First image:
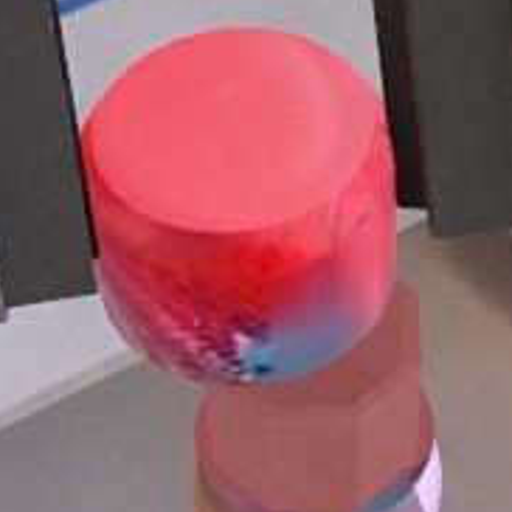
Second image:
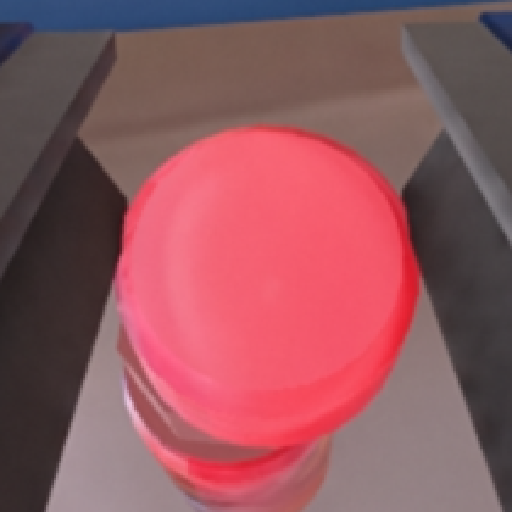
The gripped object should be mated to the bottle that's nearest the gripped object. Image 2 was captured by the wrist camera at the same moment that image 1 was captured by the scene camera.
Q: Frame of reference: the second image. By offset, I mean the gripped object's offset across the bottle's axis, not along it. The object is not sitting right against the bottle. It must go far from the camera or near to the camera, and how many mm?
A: Far from the camera, by 2.5 mm.
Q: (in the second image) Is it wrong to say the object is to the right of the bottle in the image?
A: No
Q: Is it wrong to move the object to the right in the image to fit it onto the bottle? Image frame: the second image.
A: Yes
